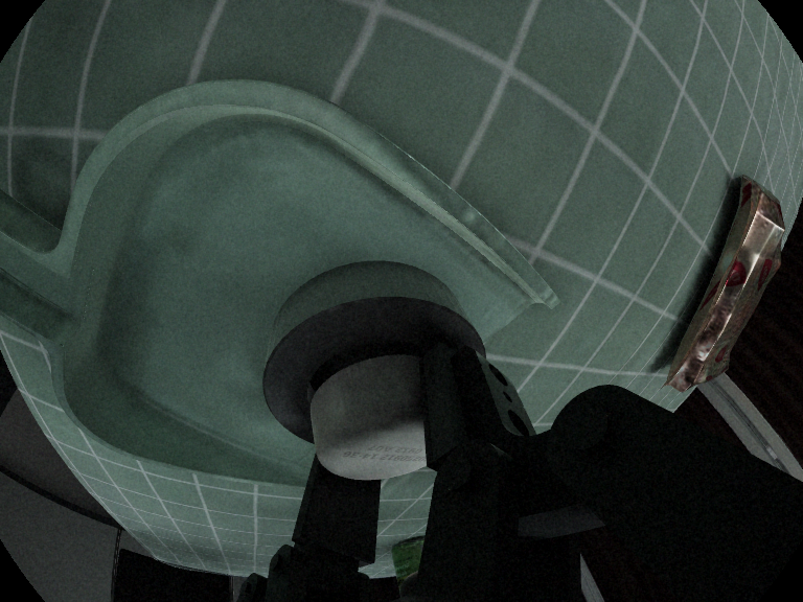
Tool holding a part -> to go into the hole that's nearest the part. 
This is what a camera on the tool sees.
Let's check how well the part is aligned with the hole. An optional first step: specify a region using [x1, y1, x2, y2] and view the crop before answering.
[270, 290, 520, 540]
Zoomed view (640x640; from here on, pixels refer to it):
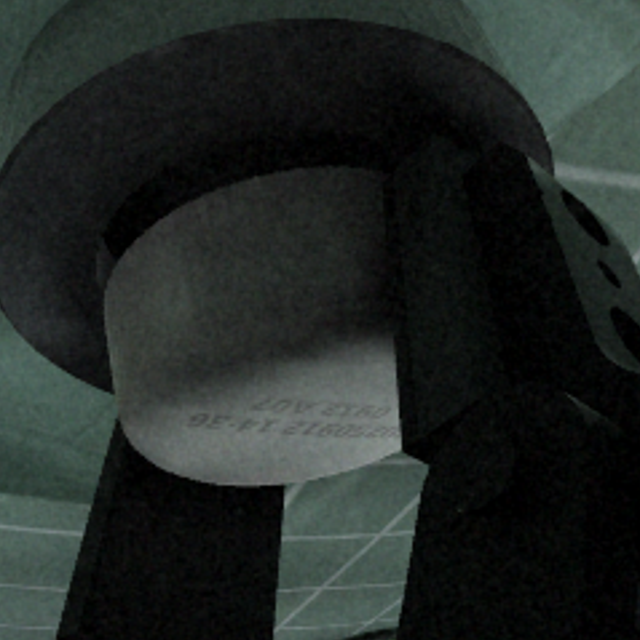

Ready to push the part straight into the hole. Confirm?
No. Swing the part's tail end 3.2 deg left and 3.7 deg closer to the camera, pivoting on its leading end. Then slide it straight in.
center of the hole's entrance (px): [280, 268]
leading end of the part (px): [286, 291]
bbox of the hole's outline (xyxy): [96, 130, 455, 368]
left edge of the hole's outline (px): [103, 299]
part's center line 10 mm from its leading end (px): [307, 363]
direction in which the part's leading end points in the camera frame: [-0.26, -0.59, 0.77]
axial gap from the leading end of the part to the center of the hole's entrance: 3.7 mm
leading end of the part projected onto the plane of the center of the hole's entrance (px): [281, 267]
